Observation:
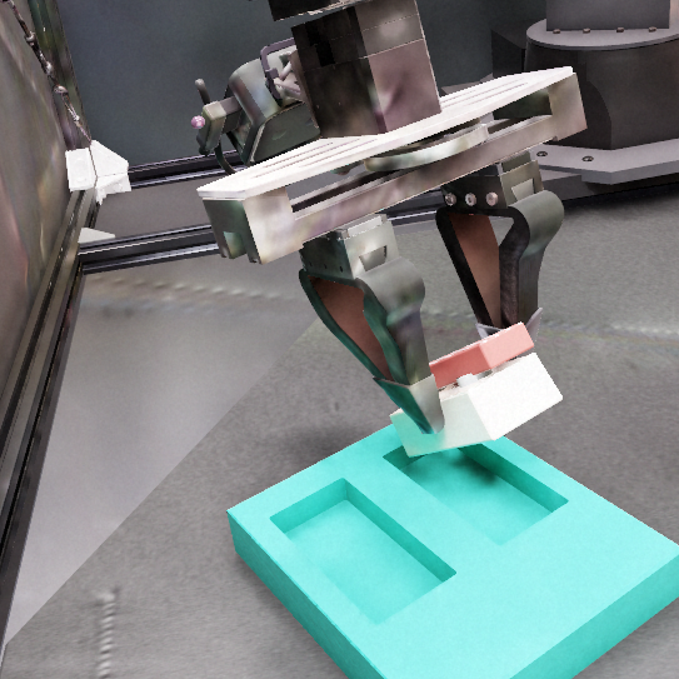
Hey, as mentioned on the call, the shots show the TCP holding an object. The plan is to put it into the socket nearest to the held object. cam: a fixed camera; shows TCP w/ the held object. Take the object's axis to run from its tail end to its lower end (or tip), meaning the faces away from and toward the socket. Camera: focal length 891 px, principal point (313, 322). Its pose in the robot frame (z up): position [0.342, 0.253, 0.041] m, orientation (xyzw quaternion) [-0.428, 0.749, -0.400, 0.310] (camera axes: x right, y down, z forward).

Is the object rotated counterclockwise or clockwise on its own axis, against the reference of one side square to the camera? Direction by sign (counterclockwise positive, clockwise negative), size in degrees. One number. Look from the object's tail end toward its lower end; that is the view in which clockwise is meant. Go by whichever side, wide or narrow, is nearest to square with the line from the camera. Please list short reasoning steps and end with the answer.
Across its lower end, its midline runs from (447, 452) to (514, 414)
Square to the camera, that would run from (441, 451) to (522, 413)
So it's rolled about 30° counterclockwise
So: 30
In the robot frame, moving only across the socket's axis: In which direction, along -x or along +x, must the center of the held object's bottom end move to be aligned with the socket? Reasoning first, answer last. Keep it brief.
Move right ≈ -5.2 mm, along [-0.56, -0.83, 0.00]
Move to the far side ≈ -0.2 mm, along [0.83, -0.56, 0.00]
x: -5.2 × -0.56 + -0.2 × 0.83 = 2.7 mm
So: +x
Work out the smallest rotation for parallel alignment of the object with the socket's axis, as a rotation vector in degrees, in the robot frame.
[5, -37, 0]
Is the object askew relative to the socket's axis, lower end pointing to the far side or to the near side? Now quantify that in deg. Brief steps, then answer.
If it were straight, the object would be seen about 53° from end-on
It's seen about 83° from end-on
Its tail end leans 83 - 53 = 30° to the far side, so its lower end points to the near side
So: near side, 30°
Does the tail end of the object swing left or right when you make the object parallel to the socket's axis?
right
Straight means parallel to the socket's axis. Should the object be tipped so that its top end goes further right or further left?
right
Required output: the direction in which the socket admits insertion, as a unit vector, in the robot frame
[0.00, 0.00, -1.00]
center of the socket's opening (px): (470, 477)
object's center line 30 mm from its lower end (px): (448, 366)
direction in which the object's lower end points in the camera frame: [0.44, 0.89, -0.08]
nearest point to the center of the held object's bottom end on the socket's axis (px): (468, 433)
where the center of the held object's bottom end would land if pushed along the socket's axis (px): (483, 477)
